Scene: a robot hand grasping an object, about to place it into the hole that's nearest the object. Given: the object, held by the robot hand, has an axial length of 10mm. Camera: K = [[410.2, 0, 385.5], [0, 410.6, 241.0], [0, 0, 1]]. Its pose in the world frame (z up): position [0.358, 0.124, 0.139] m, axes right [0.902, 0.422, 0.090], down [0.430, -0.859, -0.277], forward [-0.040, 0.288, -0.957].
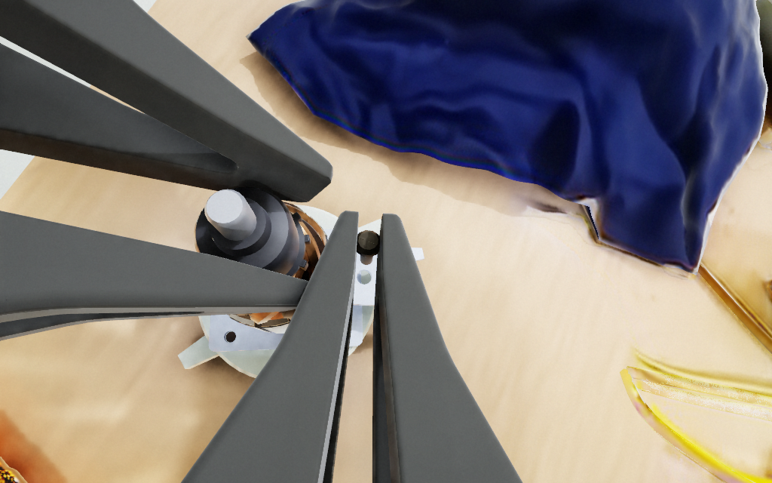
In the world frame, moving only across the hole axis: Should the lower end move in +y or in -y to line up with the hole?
+y

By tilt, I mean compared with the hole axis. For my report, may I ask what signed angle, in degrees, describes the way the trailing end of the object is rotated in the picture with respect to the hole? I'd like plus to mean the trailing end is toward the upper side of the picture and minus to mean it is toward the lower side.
+9°

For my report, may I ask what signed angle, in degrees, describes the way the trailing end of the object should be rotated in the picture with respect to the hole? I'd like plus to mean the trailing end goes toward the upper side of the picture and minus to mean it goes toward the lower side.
-9°

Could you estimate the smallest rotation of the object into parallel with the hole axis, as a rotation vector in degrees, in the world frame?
[8, 4, 0]

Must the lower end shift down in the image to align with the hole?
No

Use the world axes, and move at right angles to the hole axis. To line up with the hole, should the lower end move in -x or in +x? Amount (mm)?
0 mm

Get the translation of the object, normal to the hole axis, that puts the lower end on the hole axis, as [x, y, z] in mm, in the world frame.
[-0.2, 1.7, 0.0]

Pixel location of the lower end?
(366, 260)

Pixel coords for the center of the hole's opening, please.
(364, 277)

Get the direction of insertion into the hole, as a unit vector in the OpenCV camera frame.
[-0.09, 0.28, 0.96]

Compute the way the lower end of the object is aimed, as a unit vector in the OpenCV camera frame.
[-0.08, 0.43, 0.90]

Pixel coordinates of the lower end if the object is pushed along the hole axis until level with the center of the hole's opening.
(362, 282)
